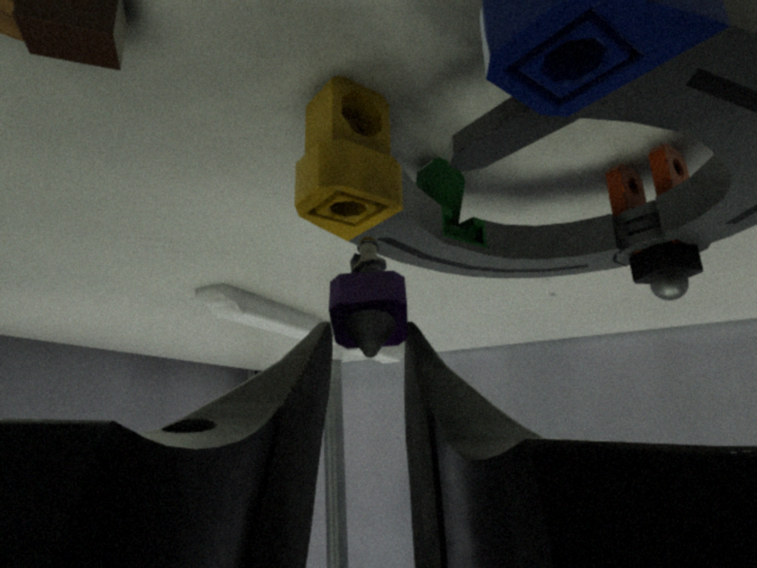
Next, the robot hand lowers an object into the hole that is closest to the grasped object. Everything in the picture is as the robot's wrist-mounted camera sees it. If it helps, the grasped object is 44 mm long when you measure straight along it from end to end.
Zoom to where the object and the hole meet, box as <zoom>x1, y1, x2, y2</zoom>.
<zoom>310, 170, 470, 330</zoom>
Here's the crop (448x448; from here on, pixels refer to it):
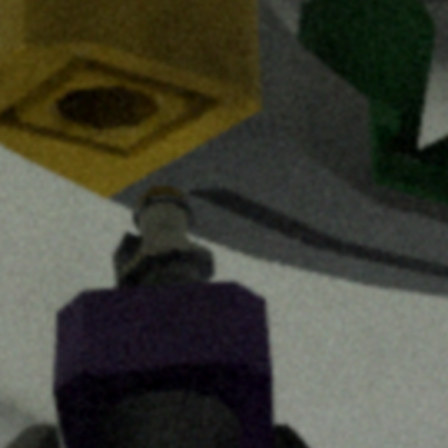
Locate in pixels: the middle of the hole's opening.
(107, 112)
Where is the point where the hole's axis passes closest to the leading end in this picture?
(108, 203)
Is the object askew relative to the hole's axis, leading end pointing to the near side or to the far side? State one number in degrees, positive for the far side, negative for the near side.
+25
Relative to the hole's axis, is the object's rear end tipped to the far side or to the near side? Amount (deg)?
25 deg to the near side
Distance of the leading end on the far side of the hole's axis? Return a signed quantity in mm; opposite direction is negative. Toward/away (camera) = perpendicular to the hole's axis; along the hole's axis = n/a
-1
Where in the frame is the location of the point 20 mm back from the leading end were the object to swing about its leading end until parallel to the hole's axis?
(165, 368)
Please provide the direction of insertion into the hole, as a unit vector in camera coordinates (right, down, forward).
[-0.02, -0.96, 0.29]
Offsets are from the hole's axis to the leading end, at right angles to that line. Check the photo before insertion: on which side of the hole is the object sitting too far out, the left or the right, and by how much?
The right, 6 mm
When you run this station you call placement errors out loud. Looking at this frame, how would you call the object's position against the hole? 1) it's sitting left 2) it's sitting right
2
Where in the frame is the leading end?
(162, 200)
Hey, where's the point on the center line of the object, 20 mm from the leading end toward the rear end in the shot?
(165, 329)
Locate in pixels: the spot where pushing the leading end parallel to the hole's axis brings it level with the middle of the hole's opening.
(161, 110)
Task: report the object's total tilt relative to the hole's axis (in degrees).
25
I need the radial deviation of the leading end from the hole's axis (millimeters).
6
